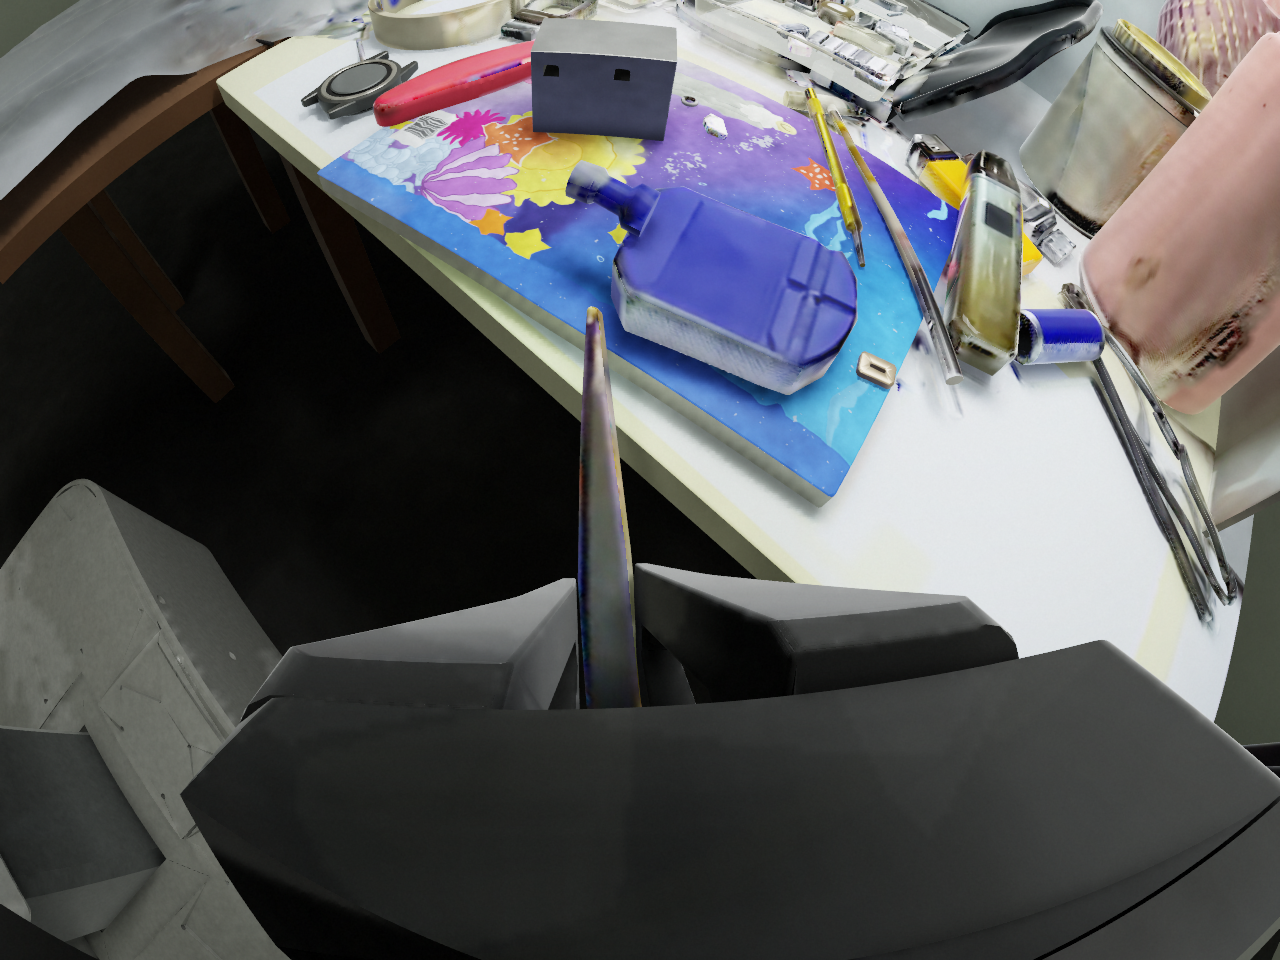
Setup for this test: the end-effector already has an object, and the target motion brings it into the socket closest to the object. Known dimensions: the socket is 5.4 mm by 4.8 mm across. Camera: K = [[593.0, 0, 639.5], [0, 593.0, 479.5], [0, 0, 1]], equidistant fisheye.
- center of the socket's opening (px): (622, 74)
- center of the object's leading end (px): (593, 307)
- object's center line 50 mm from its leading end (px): (606, 549)
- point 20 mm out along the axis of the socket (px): (618, 103)
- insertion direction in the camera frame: [0.03, -0.93, 0.37]
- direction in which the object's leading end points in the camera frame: [-0.06, -0.99, 0.13]
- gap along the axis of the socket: 111.1 mm
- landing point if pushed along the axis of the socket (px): (622, 58)
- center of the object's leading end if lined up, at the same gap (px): (595, 326)
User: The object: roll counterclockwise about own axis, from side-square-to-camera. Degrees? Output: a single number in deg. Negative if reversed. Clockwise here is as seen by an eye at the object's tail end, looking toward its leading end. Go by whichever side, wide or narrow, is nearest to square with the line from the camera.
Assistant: +19
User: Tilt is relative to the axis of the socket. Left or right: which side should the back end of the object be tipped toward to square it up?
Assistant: Left
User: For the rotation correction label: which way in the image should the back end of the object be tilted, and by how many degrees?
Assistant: Left, 7°
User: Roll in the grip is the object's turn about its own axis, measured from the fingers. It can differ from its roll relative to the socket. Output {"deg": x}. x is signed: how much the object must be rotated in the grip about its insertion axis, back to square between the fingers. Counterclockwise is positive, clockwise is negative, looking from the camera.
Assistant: {"deg": -21}
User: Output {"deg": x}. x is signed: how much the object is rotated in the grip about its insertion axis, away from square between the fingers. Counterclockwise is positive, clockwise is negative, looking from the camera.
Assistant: {"deg": 21}
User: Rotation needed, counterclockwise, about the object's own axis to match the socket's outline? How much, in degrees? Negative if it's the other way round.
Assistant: -22
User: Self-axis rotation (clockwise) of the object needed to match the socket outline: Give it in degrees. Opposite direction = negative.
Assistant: +22
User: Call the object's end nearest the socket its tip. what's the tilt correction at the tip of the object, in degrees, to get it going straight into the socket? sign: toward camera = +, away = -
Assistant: -13°
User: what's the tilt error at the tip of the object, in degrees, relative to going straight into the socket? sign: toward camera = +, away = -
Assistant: +13°
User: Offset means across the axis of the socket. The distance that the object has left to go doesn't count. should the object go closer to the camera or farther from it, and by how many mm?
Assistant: farther from the camera, 6.8 mm
